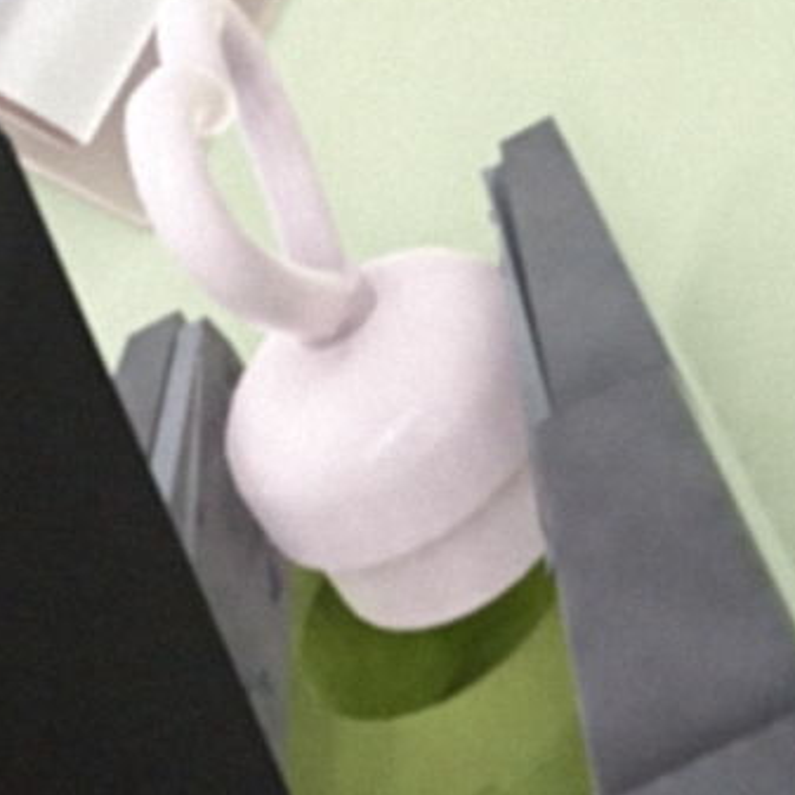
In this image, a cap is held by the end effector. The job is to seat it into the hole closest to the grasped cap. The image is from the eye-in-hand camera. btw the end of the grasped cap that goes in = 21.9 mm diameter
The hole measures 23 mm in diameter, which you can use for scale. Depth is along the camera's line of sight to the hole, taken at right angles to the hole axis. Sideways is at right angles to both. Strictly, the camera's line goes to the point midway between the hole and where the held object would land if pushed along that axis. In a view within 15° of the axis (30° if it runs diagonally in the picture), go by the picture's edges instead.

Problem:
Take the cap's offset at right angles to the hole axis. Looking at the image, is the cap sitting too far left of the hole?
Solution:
No
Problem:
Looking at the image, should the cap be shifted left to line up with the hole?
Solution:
Yes
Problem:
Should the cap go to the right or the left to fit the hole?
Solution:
It should go to the left.
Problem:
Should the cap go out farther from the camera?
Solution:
Yes
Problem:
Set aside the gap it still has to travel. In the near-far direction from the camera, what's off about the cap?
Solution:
It's too near the camera.
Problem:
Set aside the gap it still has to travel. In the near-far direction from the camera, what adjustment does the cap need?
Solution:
Move it farther from the camera.
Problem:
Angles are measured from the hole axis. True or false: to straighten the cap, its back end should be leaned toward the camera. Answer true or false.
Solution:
false
